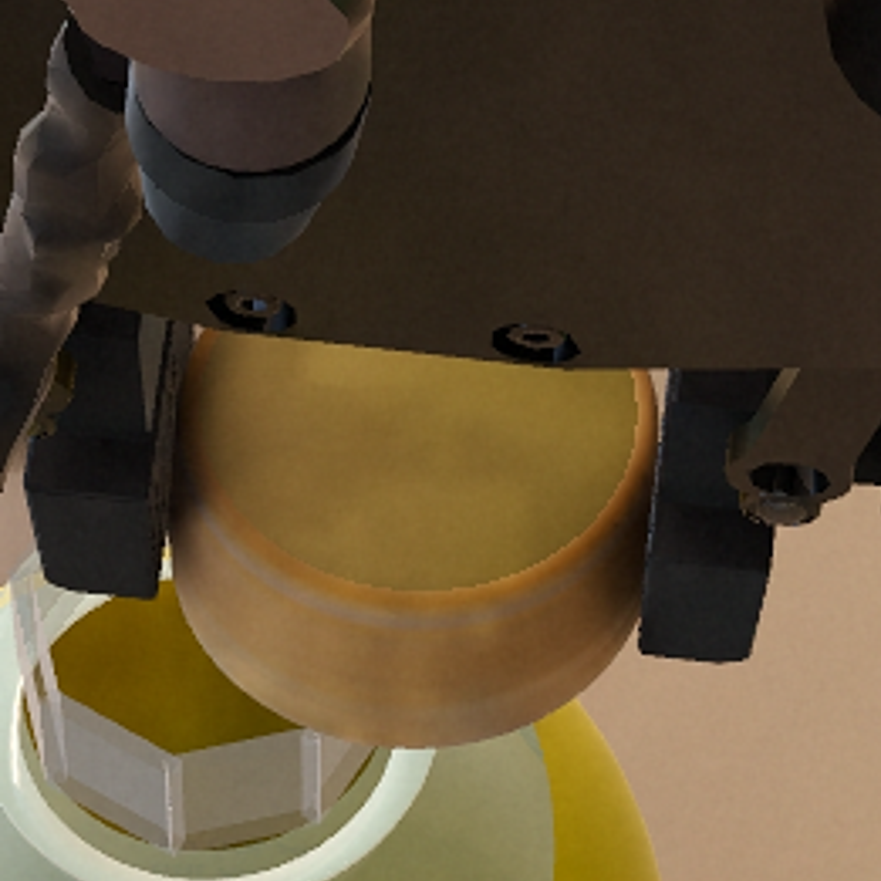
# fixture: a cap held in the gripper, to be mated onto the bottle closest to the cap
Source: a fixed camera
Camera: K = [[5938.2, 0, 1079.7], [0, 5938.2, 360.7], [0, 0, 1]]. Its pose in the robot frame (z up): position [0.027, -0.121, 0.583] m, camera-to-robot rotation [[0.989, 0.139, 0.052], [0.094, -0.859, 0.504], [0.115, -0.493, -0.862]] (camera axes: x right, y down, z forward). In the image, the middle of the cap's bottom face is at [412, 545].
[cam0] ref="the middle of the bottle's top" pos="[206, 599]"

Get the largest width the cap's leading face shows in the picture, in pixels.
484

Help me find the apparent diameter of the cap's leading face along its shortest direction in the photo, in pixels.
404

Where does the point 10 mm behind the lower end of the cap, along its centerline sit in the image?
[416, 461]

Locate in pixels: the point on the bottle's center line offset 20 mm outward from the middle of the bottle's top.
[202, 454]

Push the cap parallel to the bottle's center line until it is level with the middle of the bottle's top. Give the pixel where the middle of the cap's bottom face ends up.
[410, 603]

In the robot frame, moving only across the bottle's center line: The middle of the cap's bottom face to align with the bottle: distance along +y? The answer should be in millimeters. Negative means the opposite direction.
-1.7

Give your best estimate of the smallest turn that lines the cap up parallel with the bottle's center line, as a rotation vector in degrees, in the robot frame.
[5, 0, 0]

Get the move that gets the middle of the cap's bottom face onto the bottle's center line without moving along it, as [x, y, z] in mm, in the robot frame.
[-13.3, -1.7, 0.0]

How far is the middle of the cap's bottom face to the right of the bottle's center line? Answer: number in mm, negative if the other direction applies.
13.5

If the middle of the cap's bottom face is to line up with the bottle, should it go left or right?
left

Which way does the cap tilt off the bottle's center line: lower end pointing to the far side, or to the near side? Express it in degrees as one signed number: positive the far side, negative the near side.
-4.7

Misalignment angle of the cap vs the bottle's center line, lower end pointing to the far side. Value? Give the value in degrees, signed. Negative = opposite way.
-4.7

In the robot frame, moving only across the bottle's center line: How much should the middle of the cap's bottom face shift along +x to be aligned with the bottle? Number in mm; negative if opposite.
-13.3
